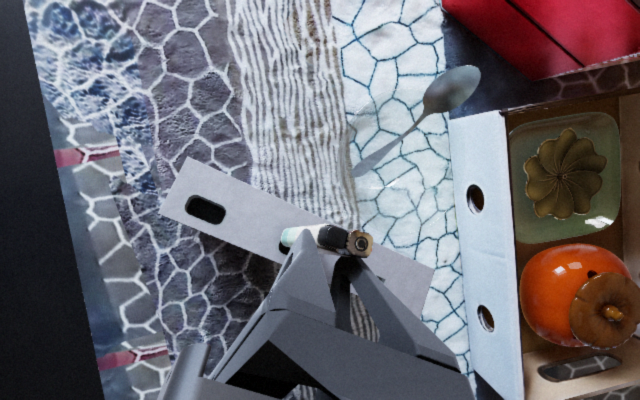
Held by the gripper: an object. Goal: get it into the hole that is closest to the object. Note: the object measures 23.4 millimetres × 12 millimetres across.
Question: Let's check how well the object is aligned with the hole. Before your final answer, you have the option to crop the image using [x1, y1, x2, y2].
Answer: [260, 200, 360, 300]
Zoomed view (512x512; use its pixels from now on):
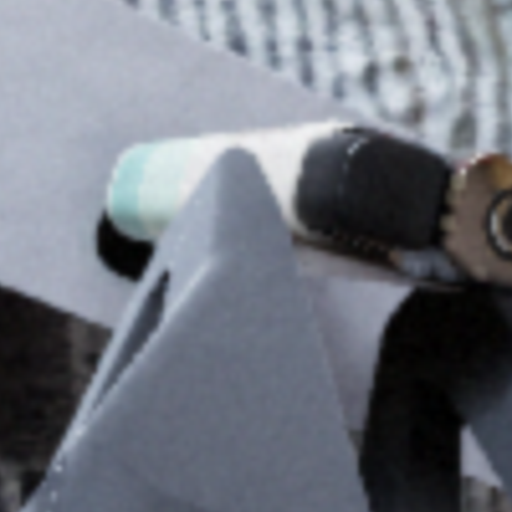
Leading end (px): [195, 205]
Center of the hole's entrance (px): [189, 249]
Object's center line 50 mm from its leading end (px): [335, 207]
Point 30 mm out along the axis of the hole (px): [248, 256]
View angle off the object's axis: 17°
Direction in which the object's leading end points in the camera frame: [-0.35, 0.11, 0.93]
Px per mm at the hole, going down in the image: 7.8
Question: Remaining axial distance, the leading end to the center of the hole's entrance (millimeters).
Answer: Unclear from nearly end-on: roughly 0 to 12 mm. A look from the side would help.
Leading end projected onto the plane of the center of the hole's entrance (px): [192, 205]
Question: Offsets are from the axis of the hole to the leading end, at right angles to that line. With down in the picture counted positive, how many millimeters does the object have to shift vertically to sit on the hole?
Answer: 5.6 mm
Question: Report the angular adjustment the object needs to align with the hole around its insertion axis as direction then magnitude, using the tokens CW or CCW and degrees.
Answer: CW 7
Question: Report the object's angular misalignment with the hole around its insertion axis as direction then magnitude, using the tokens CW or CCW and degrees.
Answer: CCW 7
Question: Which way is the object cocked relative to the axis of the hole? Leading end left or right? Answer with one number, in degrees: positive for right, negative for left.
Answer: -4
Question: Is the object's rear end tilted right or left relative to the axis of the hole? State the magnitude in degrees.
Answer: Right, 4°
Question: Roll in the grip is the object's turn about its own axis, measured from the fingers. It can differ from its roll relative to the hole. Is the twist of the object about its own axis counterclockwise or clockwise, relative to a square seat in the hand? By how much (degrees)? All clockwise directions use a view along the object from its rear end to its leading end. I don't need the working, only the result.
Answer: Counterclockwise, 7°
